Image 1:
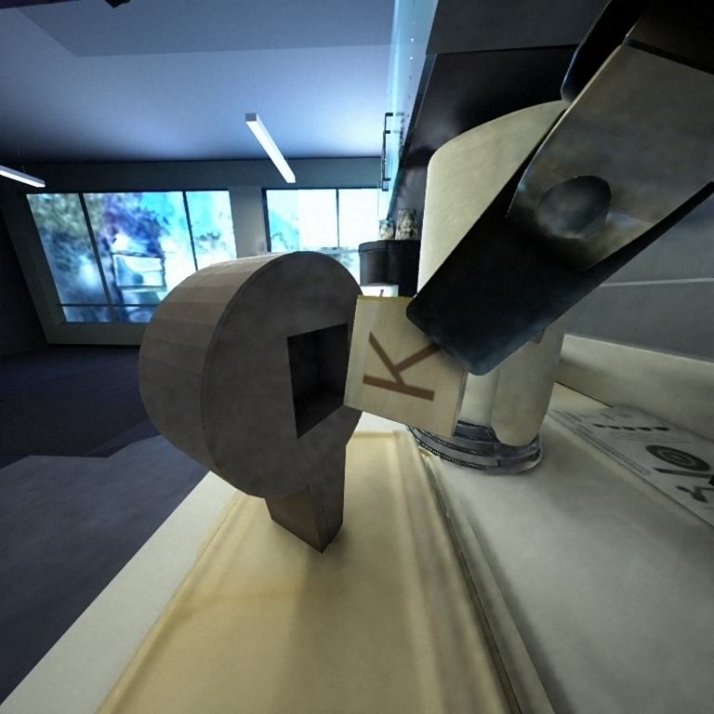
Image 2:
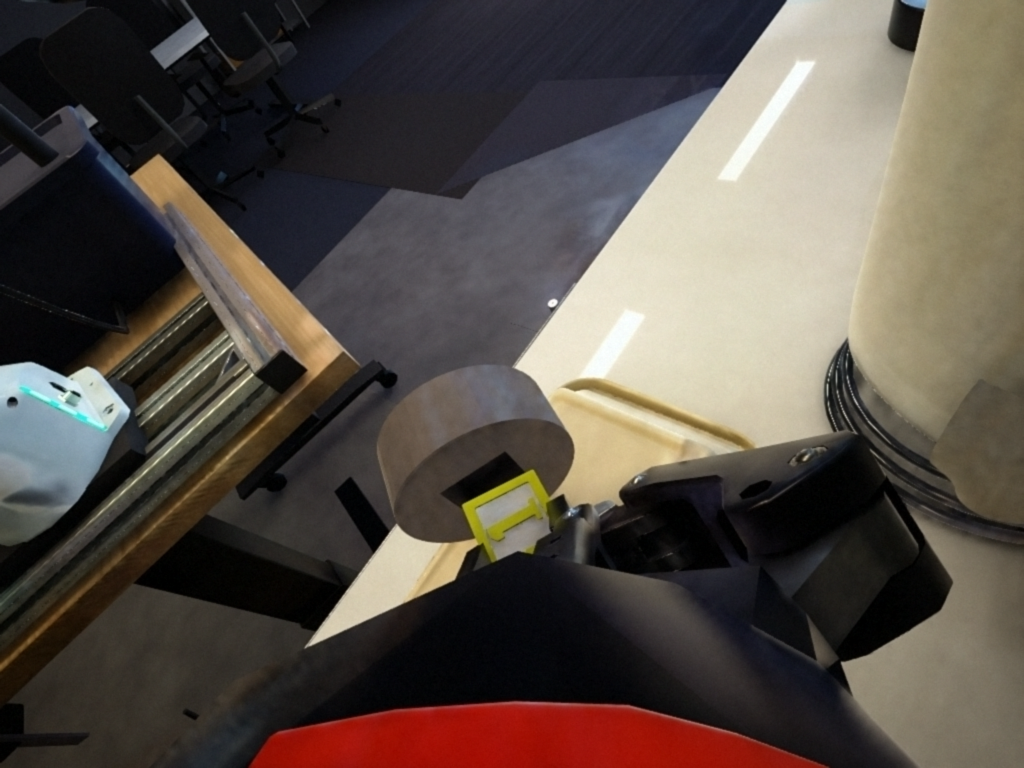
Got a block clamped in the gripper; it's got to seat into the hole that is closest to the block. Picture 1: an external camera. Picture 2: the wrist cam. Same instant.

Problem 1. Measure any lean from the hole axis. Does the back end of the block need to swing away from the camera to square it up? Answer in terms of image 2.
No
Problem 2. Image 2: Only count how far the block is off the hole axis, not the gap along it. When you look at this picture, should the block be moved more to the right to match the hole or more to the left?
left
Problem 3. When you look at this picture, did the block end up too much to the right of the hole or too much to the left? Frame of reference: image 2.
right
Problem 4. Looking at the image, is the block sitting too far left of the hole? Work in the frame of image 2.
No
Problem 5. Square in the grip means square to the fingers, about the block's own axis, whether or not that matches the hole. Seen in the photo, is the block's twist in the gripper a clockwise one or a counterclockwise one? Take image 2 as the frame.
It's a clockwise twist.
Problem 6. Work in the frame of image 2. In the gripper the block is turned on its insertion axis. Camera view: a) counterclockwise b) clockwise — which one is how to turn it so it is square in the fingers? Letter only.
a
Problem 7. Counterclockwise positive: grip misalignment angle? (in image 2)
-10°
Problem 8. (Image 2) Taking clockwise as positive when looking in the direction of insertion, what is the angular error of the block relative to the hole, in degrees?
13°
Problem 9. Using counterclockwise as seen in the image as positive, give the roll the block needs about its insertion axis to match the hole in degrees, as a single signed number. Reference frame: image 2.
13
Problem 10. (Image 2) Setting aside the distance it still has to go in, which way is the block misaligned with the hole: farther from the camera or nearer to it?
Nearer
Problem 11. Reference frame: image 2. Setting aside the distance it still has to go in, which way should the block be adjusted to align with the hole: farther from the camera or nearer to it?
Farther
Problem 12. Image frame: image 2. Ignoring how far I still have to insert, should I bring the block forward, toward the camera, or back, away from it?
I should bring it back.
